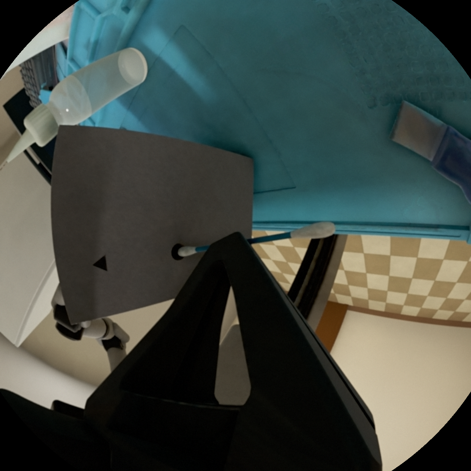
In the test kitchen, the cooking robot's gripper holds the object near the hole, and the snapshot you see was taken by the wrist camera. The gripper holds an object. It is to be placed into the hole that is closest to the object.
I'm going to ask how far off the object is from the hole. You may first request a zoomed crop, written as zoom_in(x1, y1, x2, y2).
zoom_in(140, 210, 240, 310)
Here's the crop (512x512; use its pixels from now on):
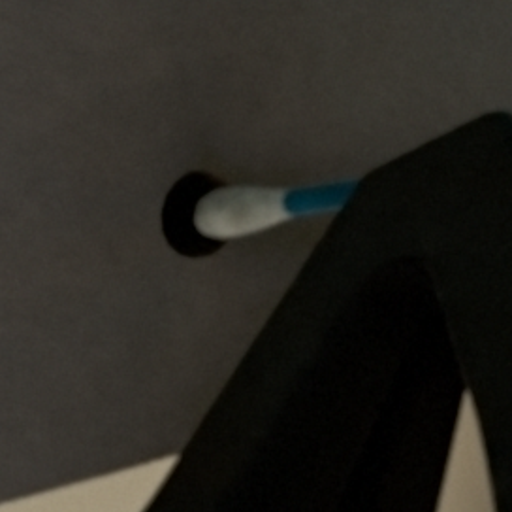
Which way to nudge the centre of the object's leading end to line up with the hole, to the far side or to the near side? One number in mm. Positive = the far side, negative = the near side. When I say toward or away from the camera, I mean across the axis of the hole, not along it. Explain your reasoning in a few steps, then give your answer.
Leading end at (202, 216), hole at (199, 215)
Gap along the axis ≈ 0.3 mm
Pushed straight in, it lands at (201, 215)
Its miss has a component of 1.7 px to the far side
Scale that way ≈ 8.18 px/mm
Offset = 1.7 / 8.18 = 0.2 mm
Final answer: -0.2
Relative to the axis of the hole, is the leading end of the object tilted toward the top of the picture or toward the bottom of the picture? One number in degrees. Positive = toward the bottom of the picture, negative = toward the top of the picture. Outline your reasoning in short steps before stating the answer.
Leading end at (202, 216)
20 mm back along its center line: (331, 197)
If it were straight, that would be at (317, 257)
The difference has a component of 61.8 px toward the top of the picture
At about 11.41 px/mm, that's 61.8 / 11.41 = 5.4 mm
Its back end leans asin(5.4 / 20) = 16° that way, so its leading end points toward the bottom of the picture
Final answer: 16
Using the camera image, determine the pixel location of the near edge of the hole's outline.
(163, 201)
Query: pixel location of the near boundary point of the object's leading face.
(187, 210)
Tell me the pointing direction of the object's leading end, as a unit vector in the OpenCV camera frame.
[-0.78, 0.15, 0.61]
